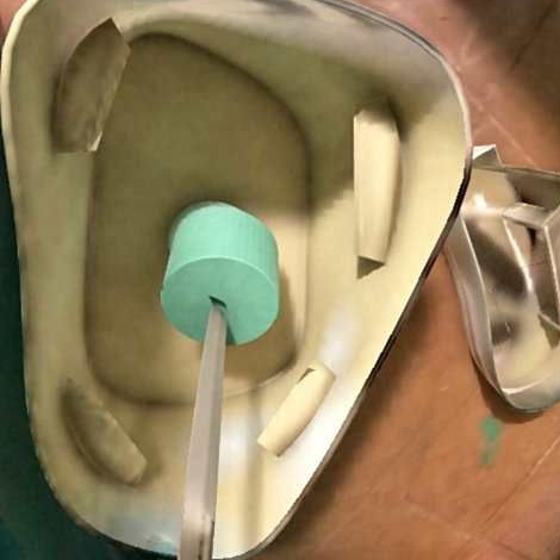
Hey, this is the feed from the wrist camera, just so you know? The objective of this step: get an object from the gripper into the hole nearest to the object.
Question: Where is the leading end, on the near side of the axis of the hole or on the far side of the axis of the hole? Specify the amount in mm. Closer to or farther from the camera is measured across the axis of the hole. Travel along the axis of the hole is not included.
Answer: far side, 1.9 mm
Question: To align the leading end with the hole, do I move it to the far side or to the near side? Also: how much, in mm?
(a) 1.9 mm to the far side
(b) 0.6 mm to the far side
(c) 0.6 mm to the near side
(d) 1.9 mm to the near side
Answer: d
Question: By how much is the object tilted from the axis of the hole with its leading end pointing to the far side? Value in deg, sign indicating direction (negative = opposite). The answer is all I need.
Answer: 12
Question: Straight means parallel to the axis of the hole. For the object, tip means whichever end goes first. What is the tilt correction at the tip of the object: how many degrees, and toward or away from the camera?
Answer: 12° toward the camera
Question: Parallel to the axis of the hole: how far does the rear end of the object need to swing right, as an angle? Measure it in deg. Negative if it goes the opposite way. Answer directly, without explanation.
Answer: -1
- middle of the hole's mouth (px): [219, 304]
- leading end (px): [219, 310]
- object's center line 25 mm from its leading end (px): [216, 346]
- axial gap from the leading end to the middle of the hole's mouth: 1.2 mm
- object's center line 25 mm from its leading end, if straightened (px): [214, 357]
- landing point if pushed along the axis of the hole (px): [219, 308]
